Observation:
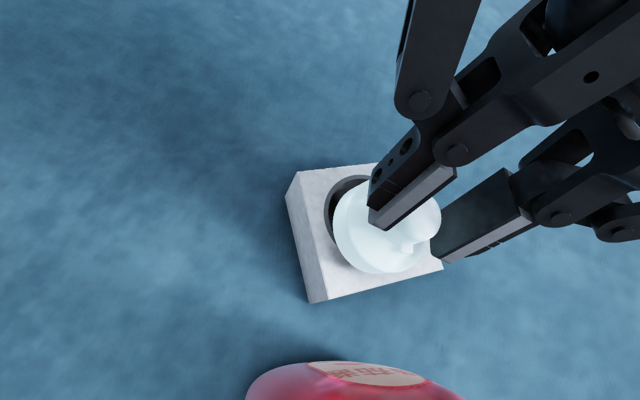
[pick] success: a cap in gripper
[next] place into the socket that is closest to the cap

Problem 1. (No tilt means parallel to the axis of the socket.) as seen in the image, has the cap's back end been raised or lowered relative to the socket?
it's been lowered.
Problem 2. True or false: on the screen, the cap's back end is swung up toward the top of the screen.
False
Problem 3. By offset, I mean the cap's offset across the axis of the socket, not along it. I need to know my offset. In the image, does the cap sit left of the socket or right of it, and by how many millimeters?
Left of it, 4.8 mm
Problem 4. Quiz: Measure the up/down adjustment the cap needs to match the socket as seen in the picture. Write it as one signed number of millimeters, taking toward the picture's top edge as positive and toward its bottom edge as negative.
+11.0 mm
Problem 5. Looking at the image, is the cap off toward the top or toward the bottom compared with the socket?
It's off toward the bottom of the image.
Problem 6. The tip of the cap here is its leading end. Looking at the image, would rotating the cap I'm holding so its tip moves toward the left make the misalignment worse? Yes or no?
Yes
